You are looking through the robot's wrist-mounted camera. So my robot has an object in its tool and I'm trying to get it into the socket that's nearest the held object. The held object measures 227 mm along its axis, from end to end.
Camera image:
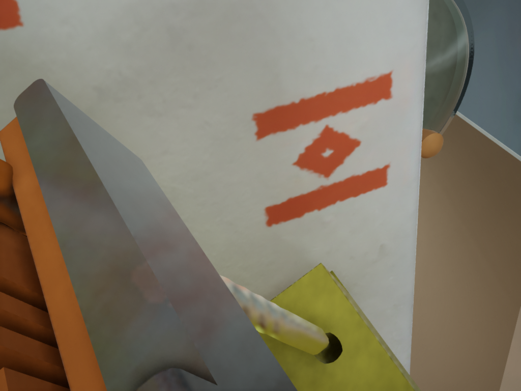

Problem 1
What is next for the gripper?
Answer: Tilt the object's back end 5.0° to the right, pivoting on its leading end. Shift the object 2 mm to the left and 1 mm toward the top of the picture. Then guide it straight in.
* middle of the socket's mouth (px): (327, 348)
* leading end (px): (317, 341)
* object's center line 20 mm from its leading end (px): (284, 325)
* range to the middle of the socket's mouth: 16.1 cm
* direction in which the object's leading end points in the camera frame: [0.39, 0.35, 0.85]
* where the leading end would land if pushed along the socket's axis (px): (335, 352)
